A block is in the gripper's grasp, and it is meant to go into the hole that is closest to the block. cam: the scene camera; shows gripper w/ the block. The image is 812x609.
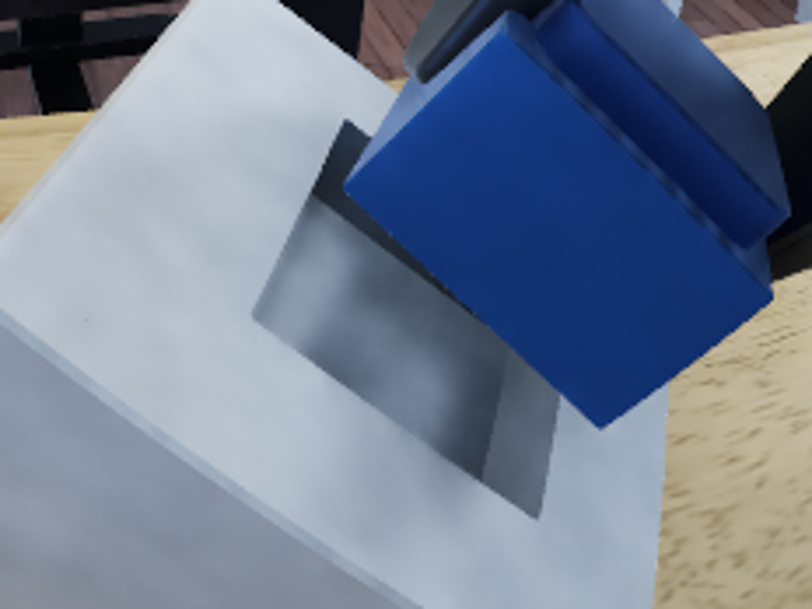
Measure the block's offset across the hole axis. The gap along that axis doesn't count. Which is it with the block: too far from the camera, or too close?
Too far from the camera, 5 mm.
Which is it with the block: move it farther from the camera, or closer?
Move it closer to the camera, 5 mm.
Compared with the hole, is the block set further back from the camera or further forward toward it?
Further back
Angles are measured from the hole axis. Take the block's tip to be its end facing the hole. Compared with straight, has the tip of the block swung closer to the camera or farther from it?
closer
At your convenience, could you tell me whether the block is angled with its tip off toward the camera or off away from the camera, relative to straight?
Toward
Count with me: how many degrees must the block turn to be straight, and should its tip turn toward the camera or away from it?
6 degrees, away from the camera.
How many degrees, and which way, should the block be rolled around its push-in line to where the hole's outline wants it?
7° counterclockwise.
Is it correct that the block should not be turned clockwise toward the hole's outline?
Yes
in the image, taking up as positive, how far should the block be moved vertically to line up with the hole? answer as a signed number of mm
-1 mm
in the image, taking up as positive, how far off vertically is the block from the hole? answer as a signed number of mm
+1 mm
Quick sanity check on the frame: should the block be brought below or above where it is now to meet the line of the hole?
Below
